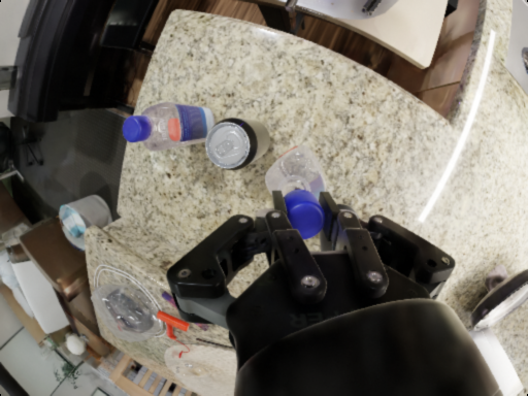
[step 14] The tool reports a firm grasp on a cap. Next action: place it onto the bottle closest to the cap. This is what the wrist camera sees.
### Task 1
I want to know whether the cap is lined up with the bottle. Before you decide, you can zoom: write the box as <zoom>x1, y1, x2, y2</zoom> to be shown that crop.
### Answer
<zoom>230, 120, 340, 230</zoom>
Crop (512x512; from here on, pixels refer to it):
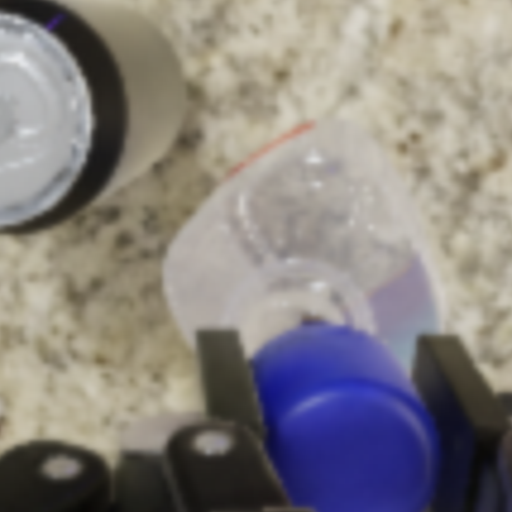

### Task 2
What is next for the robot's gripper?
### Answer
Swing the cap's rear end 13 deg left and 4 deg closer to the camera, pivoting on its leading end. Move the cap 6.4 mm left and 3.5 mm farther from the camera. Then push it straight on.
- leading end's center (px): [320, 409]
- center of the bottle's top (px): [291, 361]
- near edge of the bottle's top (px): [301, 299]
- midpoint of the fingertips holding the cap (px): [319, 383]
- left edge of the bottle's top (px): [227, 351]
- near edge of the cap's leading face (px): [335, 322]
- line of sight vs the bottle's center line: 18 deg
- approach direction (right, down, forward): [0.18, -0.30, 0.93]
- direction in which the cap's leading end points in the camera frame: [-0.03, -0.39, 0.92]

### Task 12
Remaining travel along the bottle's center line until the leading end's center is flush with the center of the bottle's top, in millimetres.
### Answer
Can't tell exactly from this far: roughly 21 to 42 mm. A closer look would help.
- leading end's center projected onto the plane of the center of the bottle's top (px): [326, 350]
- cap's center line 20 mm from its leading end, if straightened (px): [314, 456]
